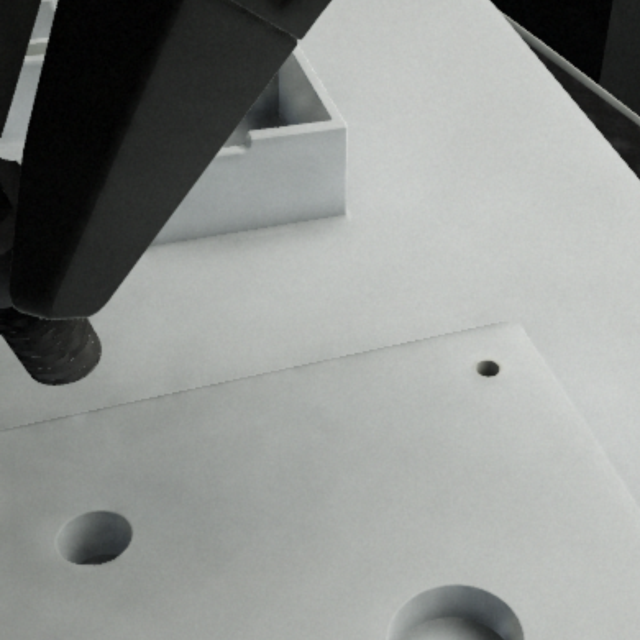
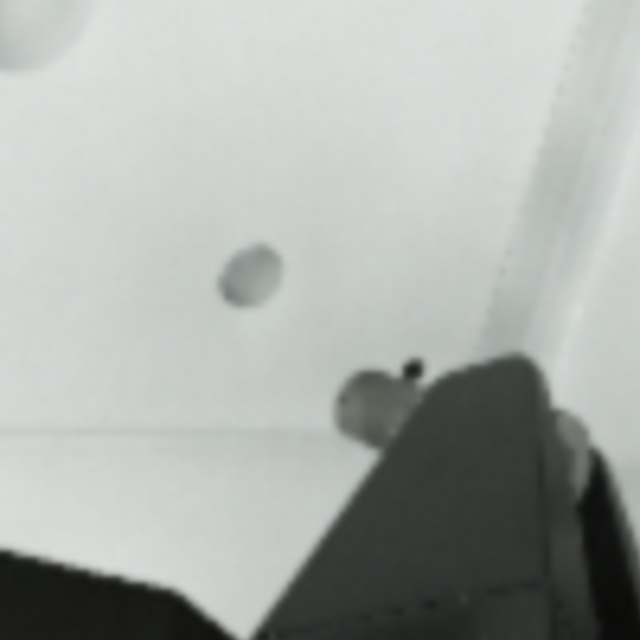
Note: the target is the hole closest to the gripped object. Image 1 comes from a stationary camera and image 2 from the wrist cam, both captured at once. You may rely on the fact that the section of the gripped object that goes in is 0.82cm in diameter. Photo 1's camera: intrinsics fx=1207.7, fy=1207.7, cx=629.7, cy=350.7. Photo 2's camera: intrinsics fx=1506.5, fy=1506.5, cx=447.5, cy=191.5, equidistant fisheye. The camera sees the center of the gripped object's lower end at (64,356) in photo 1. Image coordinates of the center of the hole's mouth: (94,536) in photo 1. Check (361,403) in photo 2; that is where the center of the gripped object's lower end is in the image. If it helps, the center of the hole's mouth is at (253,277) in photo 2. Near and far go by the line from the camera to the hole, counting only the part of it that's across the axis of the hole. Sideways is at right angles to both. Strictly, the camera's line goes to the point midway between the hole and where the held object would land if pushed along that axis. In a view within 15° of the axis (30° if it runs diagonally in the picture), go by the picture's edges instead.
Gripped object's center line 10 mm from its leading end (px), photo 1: (34,309)
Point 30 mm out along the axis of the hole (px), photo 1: (60,371)
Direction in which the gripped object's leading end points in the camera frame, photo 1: [-0.09, 0.50, 0.86]
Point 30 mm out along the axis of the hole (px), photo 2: (361,392)
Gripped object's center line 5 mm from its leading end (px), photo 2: (392,415)
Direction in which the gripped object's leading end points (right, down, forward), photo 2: [-0.71, -0.16, 0.68]
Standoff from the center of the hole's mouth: 31.7 mm
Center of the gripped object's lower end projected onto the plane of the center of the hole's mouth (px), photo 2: (246,280)
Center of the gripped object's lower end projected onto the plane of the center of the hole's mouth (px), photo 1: (100,533)
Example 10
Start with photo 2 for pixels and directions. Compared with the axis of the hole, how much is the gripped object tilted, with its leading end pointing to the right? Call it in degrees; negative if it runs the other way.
-18
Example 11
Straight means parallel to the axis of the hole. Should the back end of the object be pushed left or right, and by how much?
Left, 18°
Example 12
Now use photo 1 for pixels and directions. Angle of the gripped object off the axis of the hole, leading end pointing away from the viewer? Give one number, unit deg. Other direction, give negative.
15
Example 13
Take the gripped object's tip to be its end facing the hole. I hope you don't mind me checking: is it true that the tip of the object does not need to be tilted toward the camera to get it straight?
No
